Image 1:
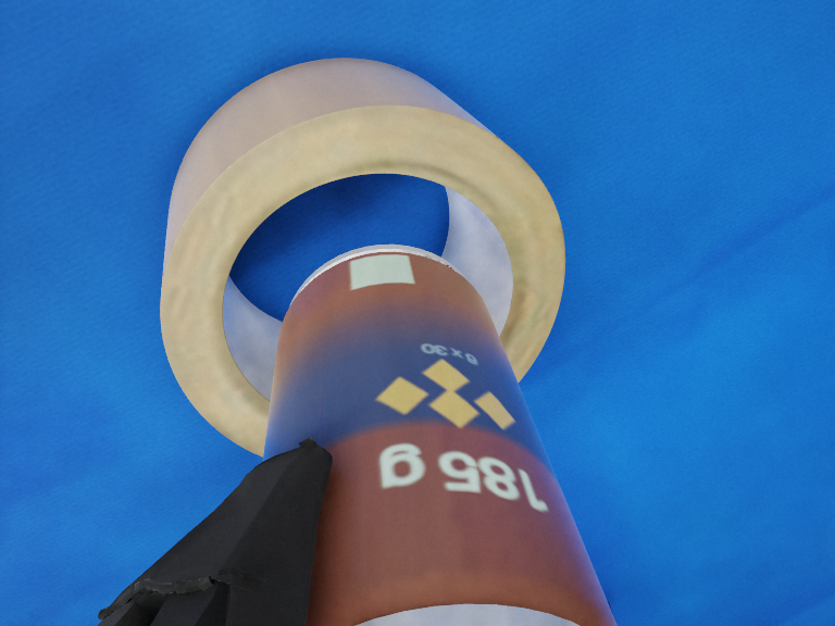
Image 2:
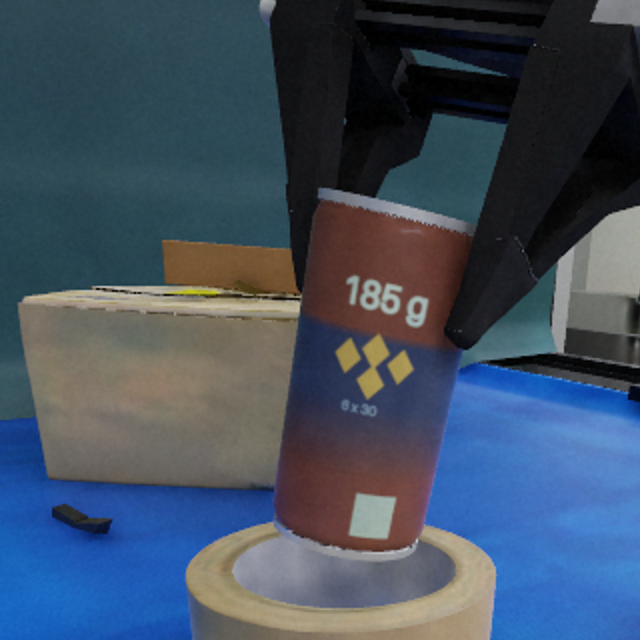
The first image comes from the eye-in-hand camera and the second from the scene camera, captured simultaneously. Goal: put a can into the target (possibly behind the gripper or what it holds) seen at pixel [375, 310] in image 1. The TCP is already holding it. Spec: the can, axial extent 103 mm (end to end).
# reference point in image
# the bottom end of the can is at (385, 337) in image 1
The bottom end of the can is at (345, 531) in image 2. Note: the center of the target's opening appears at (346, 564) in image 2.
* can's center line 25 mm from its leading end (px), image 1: (393, 396)
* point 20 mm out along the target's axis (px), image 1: (394, 351)
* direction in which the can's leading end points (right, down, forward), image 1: [-0.11, -0.48, 0.87]
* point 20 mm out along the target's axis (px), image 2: (345, 510)
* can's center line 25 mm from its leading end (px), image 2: (358, 462)
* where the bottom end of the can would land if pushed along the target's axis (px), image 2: (346, 563)
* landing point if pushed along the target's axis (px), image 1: (375, 314)

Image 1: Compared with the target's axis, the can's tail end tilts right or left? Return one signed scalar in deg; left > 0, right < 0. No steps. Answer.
9

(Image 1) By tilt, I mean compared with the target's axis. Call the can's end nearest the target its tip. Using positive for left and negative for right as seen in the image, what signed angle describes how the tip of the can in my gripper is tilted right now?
-9°

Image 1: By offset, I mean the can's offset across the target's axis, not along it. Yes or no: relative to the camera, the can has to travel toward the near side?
Yes

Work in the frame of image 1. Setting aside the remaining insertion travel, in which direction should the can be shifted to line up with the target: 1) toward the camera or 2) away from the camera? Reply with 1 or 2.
1

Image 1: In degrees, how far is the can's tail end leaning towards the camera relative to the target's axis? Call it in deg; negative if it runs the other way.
5
